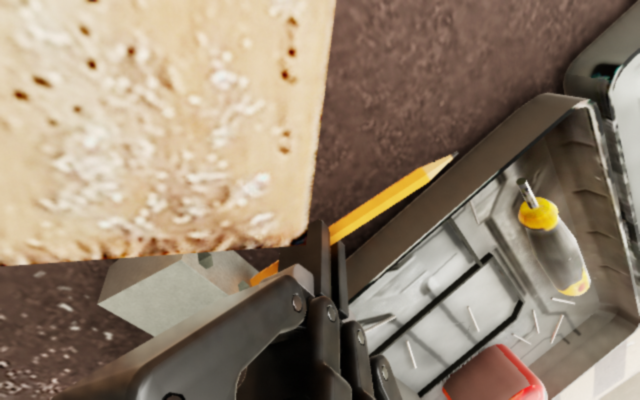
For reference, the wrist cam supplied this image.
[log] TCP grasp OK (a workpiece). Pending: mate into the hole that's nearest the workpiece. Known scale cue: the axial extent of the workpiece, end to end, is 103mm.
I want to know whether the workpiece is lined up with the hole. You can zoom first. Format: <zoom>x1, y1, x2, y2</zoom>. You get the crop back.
<zoom>210, 240, 310, 340</zoom>
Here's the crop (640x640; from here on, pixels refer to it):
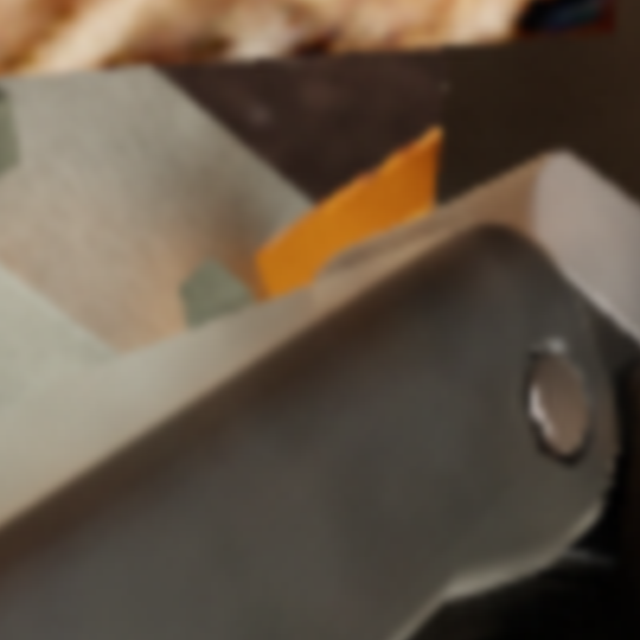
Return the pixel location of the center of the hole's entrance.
[222, 320]
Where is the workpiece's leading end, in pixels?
[290, 285]
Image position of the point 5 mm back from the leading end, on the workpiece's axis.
[346, 249]
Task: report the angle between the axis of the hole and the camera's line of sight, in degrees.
54
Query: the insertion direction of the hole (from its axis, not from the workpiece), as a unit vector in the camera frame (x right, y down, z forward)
[-0.84, 0.43, 0.33]
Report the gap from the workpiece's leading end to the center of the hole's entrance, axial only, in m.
0.0021
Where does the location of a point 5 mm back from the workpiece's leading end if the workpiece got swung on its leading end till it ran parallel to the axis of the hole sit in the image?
[346, 260]
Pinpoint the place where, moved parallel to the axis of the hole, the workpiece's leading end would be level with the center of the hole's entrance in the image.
[267, 296]
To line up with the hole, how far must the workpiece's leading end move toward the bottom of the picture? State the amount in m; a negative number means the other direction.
0.0002
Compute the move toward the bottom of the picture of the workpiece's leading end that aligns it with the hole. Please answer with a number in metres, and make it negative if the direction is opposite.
0.0002
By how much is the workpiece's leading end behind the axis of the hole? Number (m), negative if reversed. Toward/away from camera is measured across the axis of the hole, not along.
0.0059
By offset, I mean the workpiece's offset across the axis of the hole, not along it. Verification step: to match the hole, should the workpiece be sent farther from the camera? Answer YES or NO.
NO
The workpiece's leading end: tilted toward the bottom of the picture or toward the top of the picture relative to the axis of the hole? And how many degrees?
8° down
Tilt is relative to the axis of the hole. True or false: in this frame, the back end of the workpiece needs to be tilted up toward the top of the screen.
False
